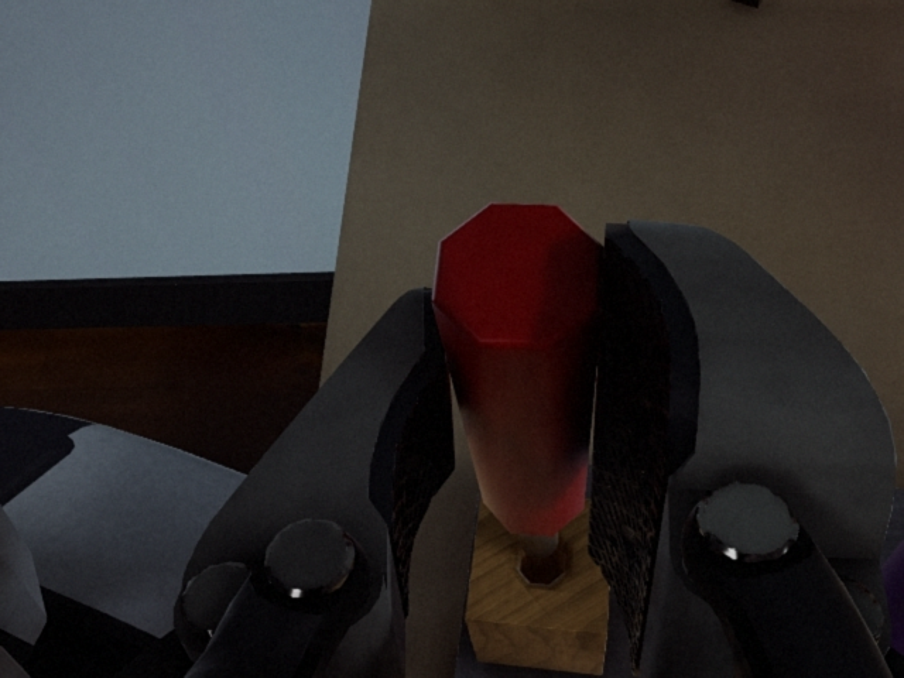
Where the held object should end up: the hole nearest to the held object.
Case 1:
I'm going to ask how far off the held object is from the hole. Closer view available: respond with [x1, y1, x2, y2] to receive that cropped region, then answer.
[450, 440, 620, 610]
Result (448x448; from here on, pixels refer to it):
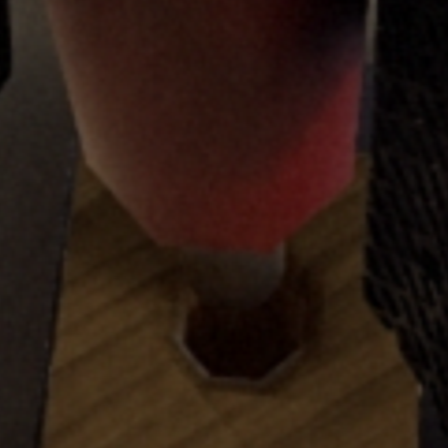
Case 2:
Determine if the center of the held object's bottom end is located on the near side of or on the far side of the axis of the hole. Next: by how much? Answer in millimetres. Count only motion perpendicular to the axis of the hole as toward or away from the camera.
Far side, 3.8 mm
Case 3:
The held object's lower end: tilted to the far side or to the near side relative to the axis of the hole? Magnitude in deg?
Far side, 8°
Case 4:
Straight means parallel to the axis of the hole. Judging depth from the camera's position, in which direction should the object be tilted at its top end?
Away from the camera's position
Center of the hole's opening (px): x=239, y=310
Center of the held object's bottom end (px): x=233, y=261
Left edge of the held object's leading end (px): x=181, y=264
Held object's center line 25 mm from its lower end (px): x=226, y=181
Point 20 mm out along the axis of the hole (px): x=233, y=217
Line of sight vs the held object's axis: 14°
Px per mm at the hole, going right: 12.2
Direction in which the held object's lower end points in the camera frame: [0.10, 0.43, 0.90]
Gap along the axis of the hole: 1.1 mm
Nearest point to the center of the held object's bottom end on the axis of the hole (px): x=238, y=306
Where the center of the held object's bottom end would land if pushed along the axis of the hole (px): x=233, y=266
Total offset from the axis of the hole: 3.8 mm
